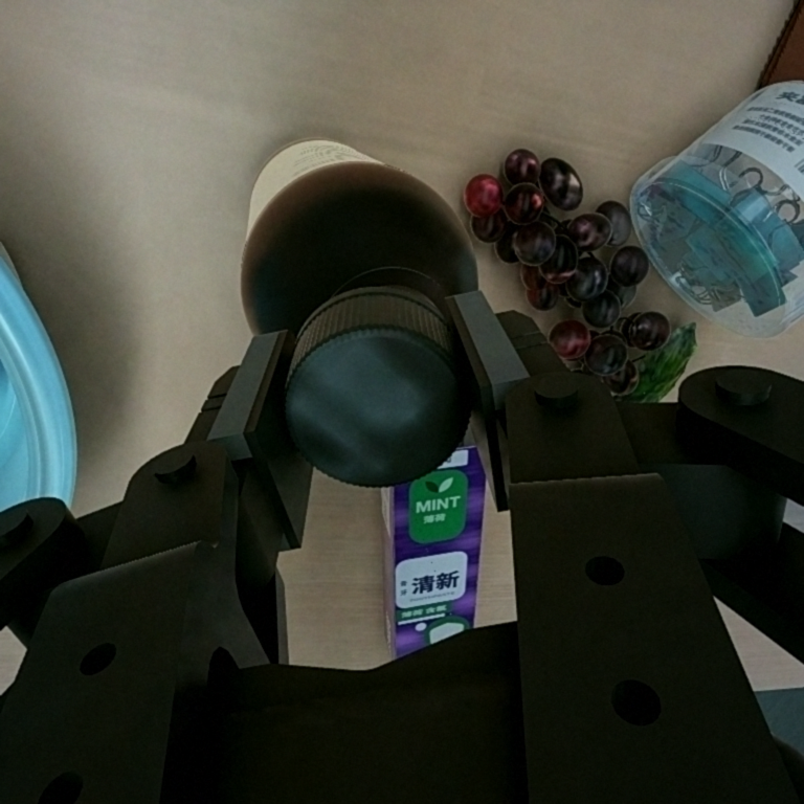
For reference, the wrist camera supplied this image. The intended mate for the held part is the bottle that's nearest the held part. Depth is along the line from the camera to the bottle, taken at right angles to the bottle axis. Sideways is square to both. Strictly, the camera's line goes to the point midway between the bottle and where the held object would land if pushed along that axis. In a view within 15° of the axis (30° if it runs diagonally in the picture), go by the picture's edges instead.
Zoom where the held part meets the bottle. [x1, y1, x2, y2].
[180, 170, 550, 540]
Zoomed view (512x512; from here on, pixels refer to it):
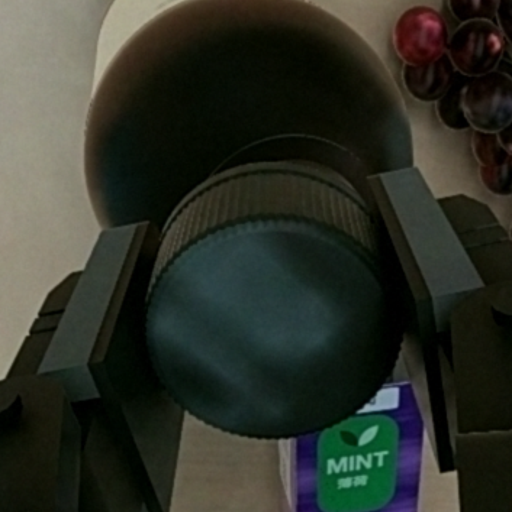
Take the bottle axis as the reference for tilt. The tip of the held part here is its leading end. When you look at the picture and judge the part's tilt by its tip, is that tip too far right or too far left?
The tip is too far right.
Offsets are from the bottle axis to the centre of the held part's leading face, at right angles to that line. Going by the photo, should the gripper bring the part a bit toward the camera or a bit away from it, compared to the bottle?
A bit away from the camera, 6 mm.
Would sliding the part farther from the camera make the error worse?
No
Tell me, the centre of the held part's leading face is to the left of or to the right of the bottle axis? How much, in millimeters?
5 mm left
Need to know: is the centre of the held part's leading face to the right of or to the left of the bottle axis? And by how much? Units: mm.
5 mm left
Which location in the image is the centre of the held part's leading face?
(273, 273)
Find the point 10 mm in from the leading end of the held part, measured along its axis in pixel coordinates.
(273, 309)
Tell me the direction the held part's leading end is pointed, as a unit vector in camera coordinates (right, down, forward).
[-0.05, -0.49, 0.87]
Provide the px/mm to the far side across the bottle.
5.7
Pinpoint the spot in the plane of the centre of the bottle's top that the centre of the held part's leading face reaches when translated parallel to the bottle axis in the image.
(249, 219)
